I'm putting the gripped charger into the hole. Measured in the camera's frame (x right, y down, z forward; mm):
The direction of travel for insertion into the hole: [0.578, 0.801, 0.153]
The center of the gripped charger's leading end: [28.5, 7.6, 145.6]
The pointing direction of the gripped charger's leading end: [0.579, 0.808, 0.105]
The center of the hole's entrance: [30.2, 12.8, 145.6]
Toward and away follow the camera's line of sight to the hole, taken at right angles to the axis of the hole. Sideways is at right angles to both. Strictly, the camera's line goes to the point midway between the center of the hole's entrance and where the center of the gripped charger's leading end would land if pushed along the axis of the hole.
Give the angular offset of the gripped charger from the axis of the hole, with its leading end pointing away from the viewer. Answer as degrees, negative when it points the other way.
-3
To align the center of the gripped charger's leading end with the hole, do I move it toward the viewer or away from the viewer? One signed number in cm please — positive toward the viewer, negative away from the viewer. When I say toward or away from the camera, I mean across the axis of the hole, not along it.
+0.11
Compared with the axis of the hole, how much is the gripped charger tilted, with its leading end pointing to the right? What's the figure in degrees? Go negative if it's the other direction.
0
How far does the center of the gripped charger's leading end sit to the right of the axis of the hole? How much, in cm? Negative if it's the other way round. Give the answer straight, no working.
+0.15
